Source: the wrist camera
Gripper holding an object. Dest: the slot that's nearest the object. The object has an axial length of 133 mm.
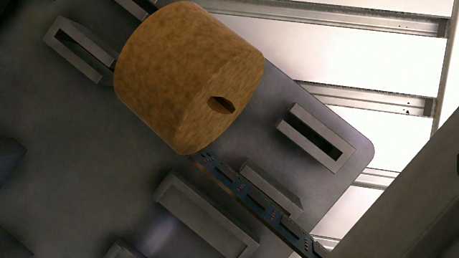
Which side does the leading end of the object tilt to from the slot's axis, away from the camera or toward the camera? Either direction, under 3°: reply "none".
toward
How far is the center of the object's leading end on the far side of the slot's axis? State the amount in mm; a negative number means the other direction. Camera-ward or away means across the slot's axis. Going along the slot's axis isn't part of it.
-7
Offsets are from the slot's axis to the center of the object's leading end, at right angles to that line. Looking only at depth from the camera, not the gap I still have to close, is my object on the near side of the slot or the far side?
It's on the near side.
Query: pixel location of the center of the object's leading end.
(201, 154)
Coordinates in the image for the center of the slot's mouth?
(222, 106)
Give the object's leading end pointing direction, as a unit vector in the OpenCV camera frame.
[-0.76, -0.63, 0.17]
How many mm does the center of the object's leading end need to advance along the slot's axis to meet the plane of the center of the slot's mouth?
9 mm
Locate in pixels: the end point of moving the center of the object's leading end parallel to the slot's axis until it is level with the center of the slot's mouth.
(184, 139)
